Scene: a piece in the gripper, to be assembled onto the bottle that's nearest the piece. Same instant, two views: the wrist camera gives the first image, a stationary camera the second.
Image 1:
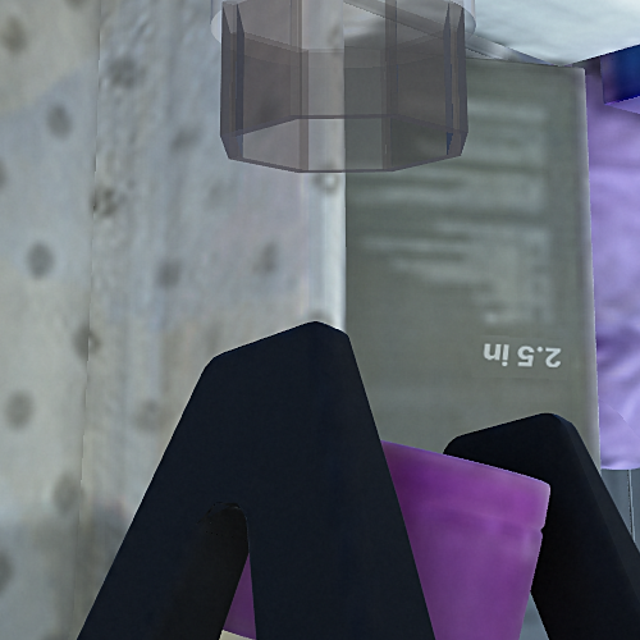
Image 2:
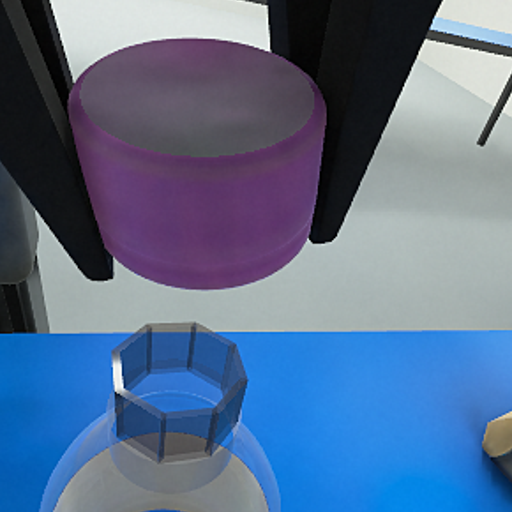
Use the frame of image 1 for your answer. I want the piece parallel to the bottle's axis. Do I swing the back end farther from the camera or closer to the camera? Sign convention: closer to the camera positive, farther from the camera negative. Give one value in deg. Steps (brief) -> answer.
If it were straight, the piece would be seen about 88° from end-on
It's seen about 87° from end-on
Its back end leans 88 - 87 = 1° closer to the camera, so its leading end points farther from the camera
=> -1
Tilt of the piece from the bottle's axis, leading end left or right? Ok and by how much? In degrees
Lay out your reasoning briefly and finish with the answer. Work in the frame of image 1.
Leading end at (387, 449)
10 mm back along its center line: (362, 564)
If it were straight, that would be at (389, 566)
The difference has a component of 26.3 px left
At about 11.33 px/mm, that's 26.3 / 11.33 = 2.3 mm
Its back end leans asin(2.3 / 10) = 13° that way, so its leading end points right
=> Right, 13 deg
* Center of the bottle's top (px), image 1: (345, 145)
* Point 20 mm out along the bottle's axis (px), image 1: (346, 356)
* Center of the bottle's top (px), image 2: (180, 365)
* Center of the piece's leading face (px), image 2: (206, 213)
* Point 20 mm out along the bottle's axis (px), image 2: (189, 273)
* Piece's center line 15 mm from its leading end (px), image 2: (201, 107)
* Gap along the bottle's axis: 28.5 mm
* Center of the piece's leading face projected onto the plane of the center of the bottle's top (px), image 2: (189, 353)
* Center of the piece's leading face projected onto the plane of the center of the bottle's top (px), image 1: (382, 144)
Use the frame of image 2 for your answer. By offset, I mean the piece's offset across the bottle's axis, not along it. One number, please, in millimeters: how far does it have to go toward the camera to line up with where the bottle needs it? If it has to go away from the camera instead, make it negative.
+3.3 mm
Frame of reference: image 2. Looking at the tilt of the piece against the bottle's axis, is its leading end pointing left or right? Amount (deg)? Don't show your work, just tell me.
Right, 8 deg
